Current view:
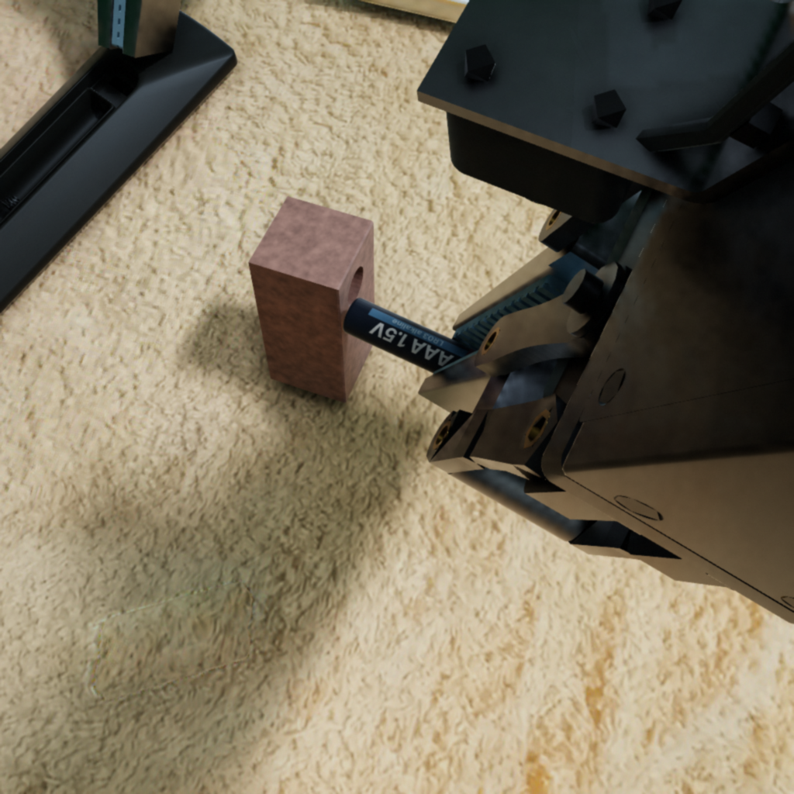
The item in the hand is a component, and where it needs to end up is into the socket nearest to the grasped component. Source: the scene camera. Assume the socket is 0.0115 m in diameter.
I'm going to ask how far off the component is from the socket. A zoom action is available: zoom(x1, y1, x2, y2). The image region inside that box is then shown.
zoom(280, 200, 490, 410)
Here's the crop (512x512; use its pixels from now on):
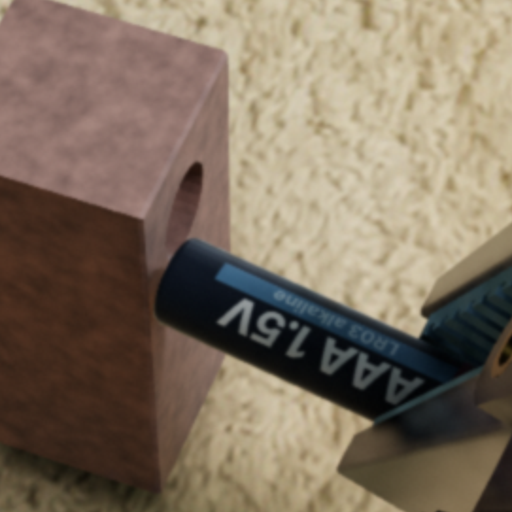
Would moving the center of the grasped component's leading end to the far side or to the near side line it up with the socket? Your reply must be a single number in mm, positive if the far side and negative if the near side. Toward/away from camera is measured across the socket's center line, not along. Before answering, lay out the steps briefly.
Leading end at (172, 278), socket at (184, 210)
Gap along the axis ≈ 2.9 mm
Pushed straight in, it lands at (148, 270)
Its miss has a component of 17.3 px to the near side
Scale that way ≈ 2.24 px/mm
Offset = 17.3 / 2.24 = 7.7 mm
=> 7.7
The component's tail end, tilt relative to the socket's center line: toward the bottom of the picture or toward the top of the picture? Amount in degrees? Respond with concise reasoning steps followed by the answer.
Leading end at (172, 278)
20 mm back along its center line: (333, 351)
If it were straight, that would be at (342, 331)
The difference has a component of 22.1 px toward the bottom of the picture
At about 9.18 px/mm, that's 22.1 / 9.18 = 2.4 mm
Its tail end leans asin(2.4 / 20) = 7° that way, so its leading end points toward the top of the picture
=> down, 7°
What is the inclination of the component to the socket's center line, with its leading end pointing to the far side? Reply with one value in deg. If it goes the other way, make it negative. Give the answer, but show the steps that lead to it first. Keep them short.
Leading end at (172, 278)
20 mm back along its center line: (333, 351)
If it were straight, that would be at (342, 331)
The difference has a component of 1.4 px to the near side
At about 1.54 px/mm, that's 1.4 / 1.54 = 0.9 mm
Its tail end leans asin(0.9 / 20) = 3° that way, so its leading end points to the far side
=> 3
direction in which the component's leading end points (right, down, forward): [-0.88, -0.42, 0.20]
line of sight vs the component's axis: 73°
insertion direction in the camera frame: [-0.94, -0.31, 0.17]
